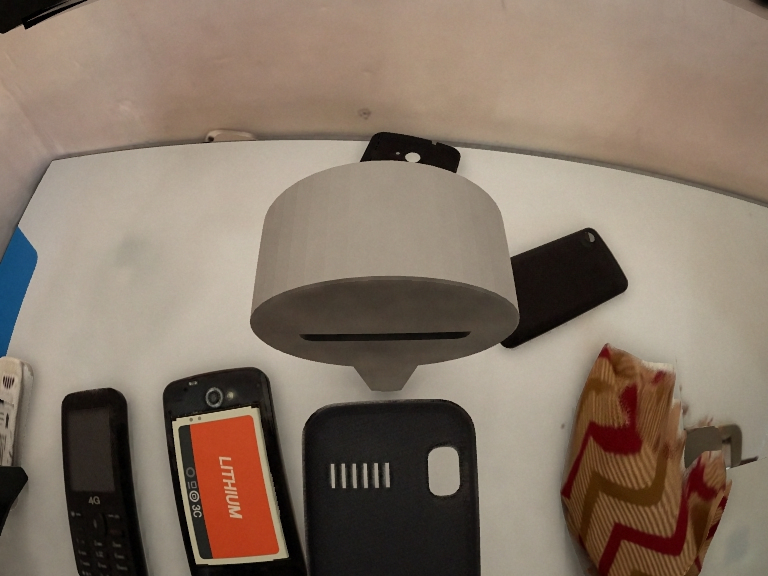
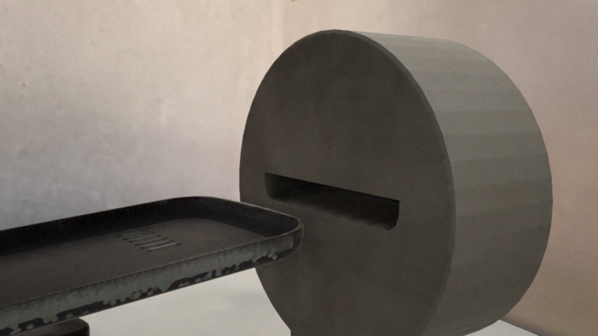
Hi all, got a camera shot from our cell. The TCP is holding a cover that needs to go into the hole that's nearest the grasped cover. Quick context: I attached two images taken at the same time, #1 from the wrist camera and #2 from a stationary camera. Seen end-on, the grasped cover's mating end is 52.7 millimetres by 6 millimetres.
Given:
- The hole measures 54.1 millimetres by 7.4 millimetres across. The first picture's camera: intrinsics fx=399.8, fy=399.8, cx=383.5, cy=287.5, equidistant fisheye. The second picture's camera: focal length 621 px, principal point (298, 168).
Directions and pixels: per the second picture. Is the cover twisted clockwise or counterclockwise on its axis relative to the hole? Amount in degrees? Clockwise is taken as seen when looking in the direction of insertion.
1 degree counterclockwise
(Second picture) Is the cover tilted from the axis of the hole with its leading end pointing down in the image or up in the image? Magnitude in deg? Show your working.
Leading end at (257, 215)
50 mm back along its center line: (37, 267)
If it were straight, that would be at (33, 244)
The difference has a component of 22.6 px down in the image
At about 5.31 px/mm, that's 22.6 / 5.31 = 4.3 mm
Its back end leans asin(4.3 / 50) = 5° that way, so its leading end points up in the image
Answer: 5 degrees up
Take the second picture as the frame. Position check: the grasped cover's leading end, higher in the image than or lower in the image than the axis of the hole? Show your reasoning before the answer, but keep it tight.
Leading end at (257, 215), hole at (322, 198)
Gap along the axis ≈ 19.9 mm
Pushed straight in, it lands at (323, 207)
Its miss has a component of 8.7 px down in the image
Scale that way ≈ 3.92 px/mm
Offset = 8.7 / 3.92 = 2.2 mm
Answer: Lower
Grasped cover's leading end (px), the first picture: (387, 400)
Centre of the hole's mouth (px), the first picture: (385, 337)
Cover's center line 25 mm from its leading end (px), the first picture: (390, 480)
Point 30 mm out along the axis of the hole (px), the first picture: (386, 432)
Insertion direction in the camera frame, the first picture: [-0.01, -0.91, 0.42]
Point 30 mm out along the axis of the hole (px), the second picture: (218, 211)
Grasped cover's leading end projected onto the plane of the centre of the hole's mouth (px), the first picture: (386, 339)
